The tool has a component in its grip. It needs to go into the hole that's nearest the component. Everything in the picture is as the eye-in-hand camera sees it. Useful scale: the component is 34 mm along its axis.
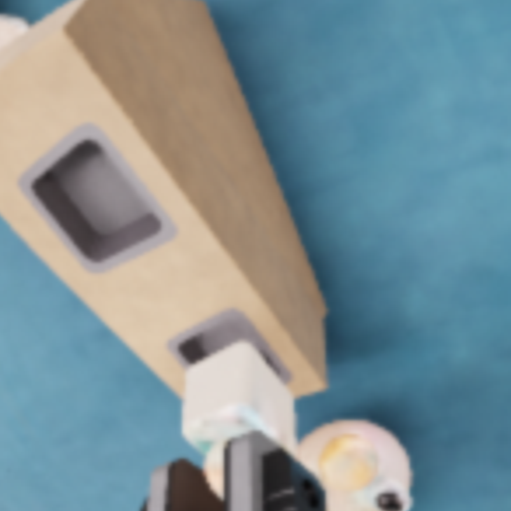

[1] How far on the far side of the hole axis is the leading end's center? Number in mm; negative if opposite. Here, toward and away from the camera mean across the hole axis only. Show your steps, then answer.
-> Leading end at [238, 382], hole at [226, 360]
Gap along the axis ≈ 21.9 mm
Pushed straight in, it lands at [241, 319]
Its miss has a component of 42.1 px towards the camera
Scale that way ≈ 2.23 px/mm
Offset = 42.1 / 2.23 = 18.9 mm
=> -18.9

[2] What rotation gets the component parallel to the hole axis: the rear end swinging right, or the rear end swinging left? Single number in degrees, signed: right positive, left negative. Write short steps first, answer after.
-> Leading end at [238, 382]
10 mm back along its center line: [237, 413]
If it were straight, that would be at [237, 414]
The difference has a component of 0.2 px right
At about 4.02 px/mm, that's 0.2 / 4.02 = 0.0 mm
Its rear end leans asin(0.0 / 10) = 0° that way
=> 0

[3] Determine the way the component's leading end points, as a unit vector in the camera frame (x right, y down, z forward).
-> [-0.02, -0.75, 0.67]

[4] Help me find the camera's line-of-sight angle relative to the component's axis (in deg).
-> 52°

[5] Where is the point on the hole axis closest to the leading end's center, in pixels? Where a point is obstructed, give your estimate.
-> [222, 421]
